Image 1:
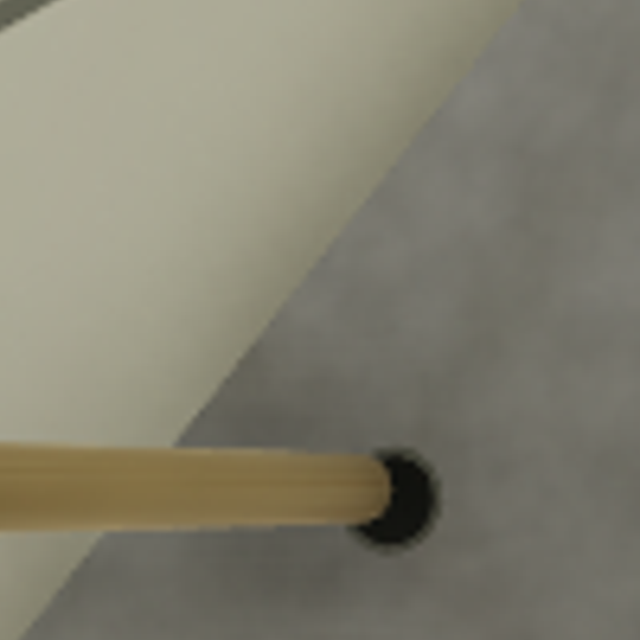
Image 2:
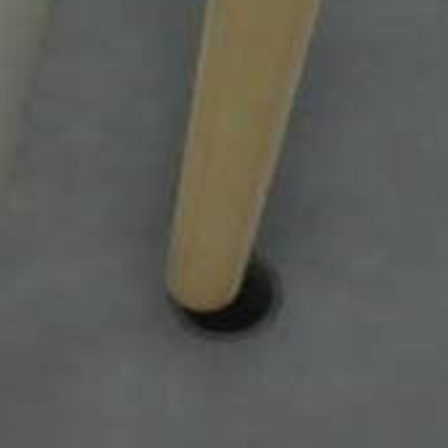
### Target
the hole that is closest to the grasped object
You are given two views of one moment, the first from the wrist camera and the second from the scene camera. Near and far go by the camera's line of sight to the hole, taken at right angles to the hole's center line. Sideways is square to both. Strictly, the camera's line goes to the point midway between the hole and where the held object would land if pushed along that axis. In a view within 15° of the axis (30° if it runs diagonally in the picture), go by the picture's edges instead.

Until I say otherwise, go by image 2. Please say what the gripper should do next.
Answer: Tilt the grasped object's back end 6° left and 8° away from the camera, pivoting on its leading end. Move the grasped object 1.6 mm right. Then slide it straight in.
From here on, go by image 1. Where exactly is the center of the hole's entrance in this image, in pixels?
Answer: [391, 500]
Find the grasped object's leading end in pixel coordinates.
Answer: [362, 488]
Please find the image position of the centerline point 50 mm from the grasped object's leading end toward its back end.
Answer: [95, 488]
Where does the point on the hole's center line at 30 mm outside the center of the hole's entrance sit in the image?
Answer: [241, 420]
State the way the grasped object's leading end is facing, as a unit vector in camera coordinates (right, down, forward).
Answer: [0.37, 0.15, 0.92]
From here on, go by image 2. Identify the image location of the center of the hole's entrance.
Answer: [225, 293]
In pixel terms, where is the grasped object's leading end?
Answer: [202, 281]
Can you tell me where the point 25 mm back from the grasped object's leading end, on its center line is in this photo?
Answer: [246, 81]
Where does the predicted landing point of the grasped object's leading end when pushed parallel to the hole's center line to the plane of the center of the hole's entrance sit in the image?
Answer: [203, 298]
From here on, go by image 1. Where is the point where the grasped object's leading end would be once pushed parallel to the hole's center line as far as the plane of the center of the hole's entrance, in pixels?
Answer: [371, 493]
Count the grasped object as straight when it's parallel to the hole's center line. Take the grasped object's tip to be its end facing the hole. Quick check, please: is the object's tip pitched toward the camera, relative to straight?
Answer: No
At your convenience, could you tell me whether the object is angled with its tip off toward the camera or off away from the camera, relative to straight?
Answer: Away
